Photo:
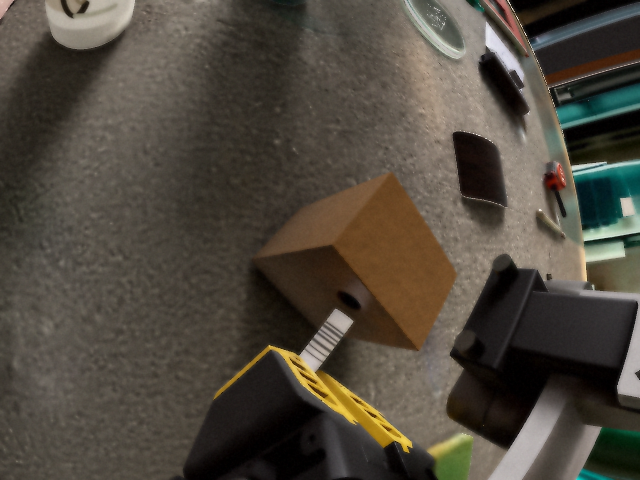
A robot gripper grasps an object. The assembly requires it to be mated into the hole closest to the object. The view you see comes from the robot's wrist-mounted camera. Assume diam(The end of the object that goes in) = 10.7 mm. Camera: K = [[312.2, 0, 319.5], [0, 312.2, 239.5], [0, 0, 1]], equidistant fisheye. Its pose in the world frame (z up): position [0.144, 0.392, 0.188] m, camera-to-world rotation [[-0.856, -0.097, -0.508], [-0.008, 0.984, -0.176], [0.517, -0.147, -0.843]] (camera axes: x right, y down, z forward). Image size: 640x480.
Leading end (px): (344, 315)
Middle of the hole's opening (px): (348, 300)
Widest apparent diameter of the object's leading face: 22 px
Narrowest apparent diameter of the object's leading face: 2 px
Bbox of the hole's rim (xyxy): [336, 290, 361, 309]
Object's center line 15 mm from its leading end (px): (325, 340)
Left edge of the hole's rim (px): (336, 292)
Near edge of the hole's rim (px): (351, 295)
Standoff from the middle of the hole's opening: 5.5 mm
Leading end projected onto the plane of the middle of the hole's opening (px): (350, 306)
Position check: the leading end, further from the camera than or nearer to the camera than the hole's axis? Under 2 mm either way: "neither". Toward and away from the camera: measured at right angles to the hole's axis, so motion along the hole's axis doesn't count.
Further
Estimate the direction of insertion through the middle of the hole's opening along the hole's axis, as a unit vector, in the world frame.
[-0.67, -0.75, 0.00]
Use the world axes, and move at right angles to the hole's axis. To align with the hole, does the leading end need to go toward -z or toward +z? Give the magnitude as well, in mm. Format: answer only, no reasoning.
2.9 mm +z
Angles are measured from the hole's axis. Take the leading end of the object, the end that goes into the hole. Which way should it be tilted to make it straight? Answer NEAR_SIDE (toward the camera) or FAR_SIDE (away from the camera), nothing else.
FAR_SIDE
